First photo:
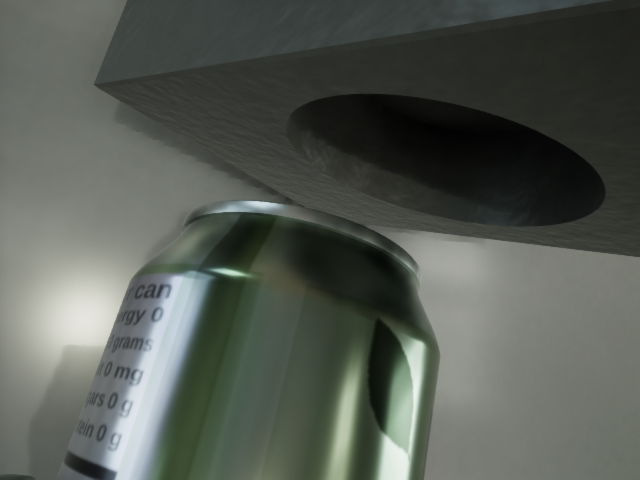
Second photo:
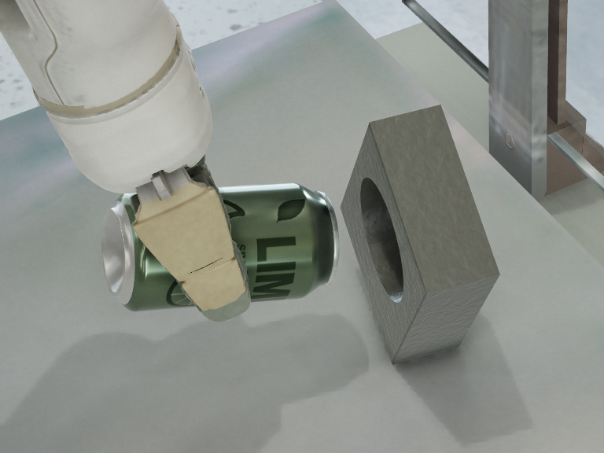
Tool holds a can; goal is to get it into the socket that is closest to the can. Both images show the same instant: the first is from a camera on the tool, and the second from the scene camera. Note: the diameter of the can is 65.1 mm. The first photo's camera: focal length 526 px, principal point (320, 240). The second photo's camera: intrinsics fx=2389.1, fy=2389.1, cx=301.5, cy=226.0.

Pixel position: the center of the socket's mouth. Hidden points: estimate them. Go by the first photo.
(433, 173)

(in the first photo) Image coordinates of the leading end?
(302, 256)

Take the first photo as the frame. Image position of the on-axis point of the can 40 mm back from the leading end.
(255, 443)

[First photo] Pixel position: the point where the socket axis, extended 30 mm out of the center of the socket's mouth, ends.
(398, 298)

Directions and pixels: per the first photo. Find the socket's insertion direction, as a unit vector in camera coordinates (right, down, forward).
[0.29, -0.94, 0.16]

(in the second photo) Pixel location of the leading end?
(323, 238)

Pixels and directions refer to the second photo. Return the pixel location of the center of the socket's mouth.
(381, 240)

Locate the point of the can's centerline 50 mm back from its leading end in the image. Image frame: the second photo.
(237, 244)

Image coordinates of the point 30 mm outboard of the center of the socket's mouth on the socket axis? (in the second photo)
(329, 253)

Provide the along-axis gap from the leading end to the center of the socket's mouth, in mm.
27.1 mm

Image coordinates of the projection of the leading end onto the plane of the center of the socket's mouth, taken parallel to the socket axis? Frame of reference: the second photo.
(369, 226)

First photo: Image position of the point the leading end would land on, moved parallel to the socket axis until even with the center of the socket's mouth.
(336, 145)

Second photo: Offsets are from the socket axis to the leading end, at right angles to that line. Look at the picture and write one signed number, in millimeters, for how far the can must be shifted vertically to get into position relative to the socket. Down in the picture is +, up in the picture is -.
+8.9 mm

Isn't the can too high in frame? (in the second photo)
Yes

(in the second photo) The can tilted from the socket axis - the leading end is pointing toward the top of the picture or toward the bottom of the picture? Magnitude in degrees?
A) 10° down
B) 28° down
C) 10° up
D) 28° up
A

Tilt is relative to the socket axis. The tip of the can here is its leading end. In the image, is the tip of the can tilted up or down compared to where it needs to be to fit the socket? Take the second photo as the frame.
down

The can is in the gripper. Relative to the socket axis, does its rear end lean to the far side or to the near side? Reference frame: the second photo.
near side

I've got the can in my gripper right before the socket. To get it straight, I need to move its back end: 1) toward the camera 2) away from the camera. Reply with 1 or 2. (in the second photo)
2

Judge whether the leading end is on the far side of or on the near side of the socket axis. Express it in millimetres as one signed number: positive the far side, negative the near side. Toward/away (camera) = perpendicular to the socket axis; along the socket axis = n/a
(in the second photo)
21.5

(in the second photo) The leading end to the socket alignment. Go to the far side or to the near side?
near side

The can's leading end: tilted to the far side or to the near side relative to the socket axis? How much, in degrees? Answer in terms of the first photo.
far side, 12°

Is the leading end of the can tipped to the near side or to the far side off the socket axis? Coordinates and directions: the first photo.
far side
